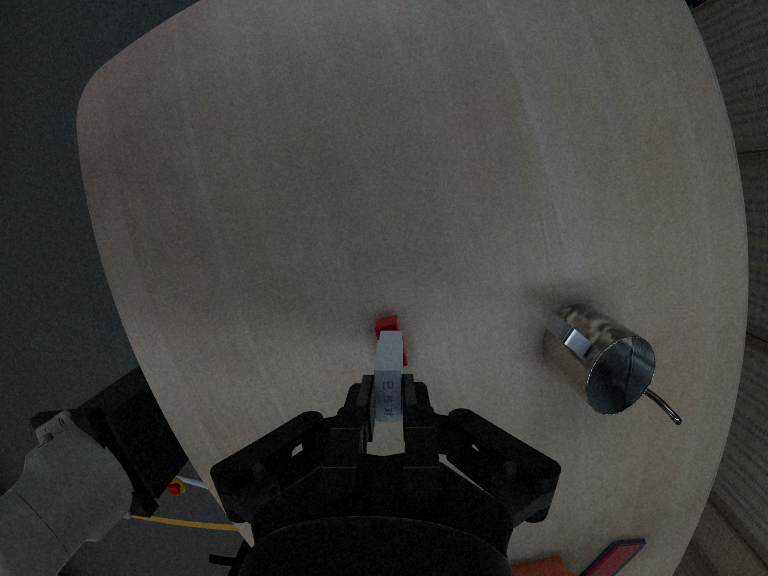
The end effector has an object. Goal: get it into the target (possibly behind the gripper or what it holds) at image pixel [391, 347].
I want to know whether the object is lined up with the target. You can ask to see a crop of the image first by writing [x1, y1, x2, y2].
[320, 300, 460, 440]
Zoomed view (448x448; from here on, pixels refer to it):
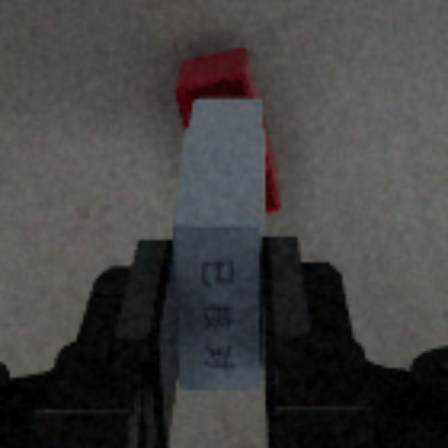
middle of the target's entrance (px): [228, 151]
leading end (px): [229, 171]
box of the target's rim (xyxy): [177, 76, 277, 222]
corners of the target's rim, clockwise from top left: [177, 91], [242, 76], [277, 208], [215, 222]
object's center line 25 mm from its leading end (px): [225, 219]
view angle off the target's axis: 22°
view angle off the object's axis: 23°
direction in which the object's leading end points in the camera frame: [0.05, -0.22, 0.98]
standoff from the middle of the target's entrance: 20.0 mm
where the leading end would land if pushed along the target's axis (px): [231, 138]

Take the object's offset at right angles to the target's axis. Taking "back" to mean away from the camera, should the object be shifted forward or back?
back

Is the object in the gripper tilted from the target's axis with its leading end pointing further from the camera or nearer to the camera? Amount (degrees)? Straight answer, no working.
0°

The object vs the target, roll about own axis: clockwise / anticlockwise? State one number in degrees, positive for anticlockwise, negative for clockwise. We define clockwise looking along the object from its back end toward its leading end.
-13

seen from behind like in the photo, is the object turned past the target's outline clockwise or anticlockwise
clockwise

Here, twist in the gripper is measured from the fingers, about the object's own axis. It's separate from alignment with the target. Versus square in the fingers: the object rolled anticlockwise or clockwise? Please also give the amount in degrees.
clockwise, 1°

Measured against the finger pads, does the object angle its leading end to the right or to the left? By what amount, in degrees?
right, 1°
